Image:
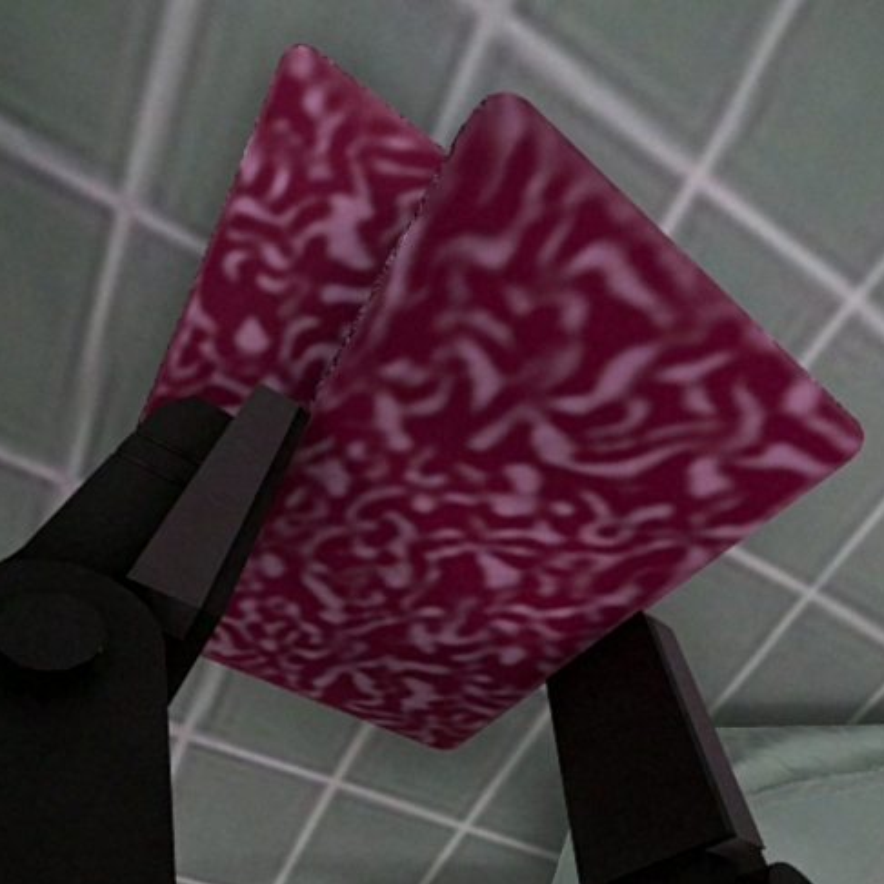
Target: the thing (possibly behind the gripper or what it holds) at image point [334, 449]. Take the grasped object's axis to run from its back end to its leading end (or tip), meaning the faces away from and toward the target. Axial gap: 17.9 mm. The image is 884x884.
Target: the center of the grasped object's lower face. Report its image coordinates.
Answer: x=457, y=554
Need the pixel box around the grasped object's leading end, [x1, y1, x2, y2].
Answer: [178, 68, 865, 746]
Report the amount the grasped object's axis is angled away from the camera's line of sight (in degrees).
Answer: 39
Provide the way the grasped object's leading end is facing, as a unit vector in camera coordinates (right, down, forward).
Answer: [0.04, -0.67, 0.74]
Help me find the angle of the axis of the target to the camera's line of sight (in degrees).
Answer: 12
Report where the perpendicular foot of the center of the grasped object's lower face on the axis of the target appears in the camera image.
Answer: x=324, y=475
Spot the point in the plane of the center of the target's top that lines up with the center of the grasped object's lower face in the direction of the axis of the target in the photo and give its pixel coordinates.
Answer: x=445, y=517
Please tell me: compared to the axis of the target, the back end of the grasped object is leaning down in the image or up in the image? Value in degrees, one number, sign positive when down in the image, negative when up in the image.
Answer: +18
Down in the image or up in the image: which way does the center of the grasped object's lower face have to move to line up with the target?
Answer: Up
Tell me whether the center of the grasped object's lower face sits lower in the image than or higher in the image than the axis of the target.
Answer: Lower
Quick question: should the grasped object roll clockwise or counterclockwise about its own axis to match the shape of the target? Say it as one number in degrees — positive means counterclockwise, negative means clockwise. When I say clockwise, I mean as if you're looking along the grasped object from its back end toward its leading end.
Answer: +1
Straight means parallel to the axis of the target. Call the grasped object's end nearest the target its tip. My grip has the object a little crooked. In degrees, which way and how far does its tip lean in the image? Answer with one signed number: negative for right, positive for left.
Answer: -6°
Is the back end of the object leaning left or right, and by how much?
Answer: Left, 6°
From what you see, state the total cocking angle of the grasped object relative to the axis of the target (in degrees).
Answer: 19
